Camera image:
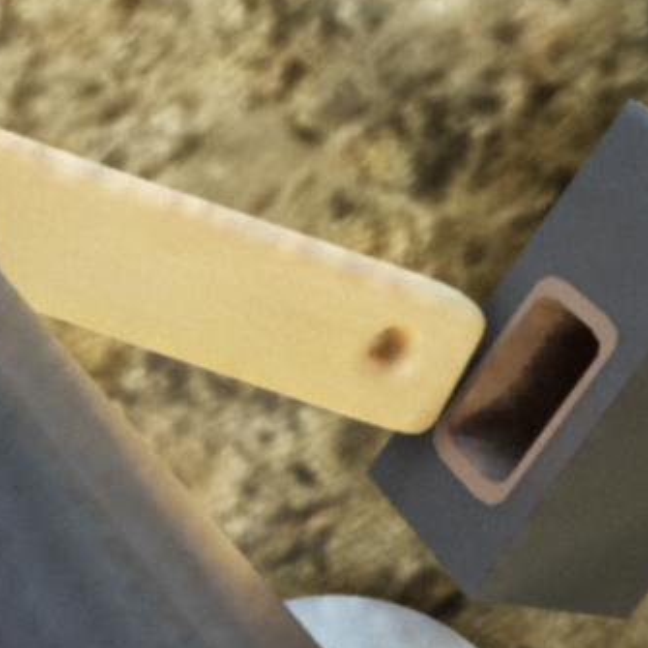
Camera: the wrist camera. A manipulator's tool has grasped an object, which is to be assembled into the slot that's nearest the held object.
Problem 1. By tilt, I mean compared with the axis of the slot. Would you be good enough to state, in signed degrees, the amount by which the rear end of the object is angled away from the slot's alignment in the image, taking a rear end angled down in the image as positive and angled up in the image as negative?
-3°

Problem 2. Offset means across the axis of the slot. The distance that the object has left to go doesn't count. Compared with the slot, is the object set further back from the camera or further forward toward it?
Further back

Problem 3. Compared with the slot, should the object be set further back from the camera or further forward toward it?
Further forward

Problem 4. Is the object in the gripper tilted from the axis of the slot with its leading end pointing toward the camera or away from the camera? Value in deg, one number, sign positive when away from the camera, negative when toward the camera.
-6

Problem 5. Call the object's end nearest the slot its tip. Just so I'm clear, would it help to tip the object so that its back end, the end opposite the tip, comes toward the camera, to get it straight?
Yes

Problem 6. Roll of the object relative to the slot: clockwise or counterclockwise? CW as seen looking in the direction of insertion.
counterclockwise

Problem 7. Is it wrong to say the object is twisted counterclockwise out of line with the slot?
No

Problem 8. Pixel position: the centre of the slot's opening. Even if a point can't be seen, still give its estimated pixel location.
(520, 389)

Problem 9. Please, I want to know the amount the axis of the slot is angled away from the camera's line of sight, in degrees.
32

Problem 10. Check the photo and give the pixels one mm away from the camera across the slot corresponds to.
5.6

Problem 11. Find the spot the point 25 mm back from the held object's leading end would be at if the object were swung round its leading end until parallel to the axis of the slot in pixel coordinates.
(357, 343)

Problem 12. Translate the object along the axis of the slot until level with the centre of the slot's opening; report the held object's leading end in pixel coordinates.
(455, 368)
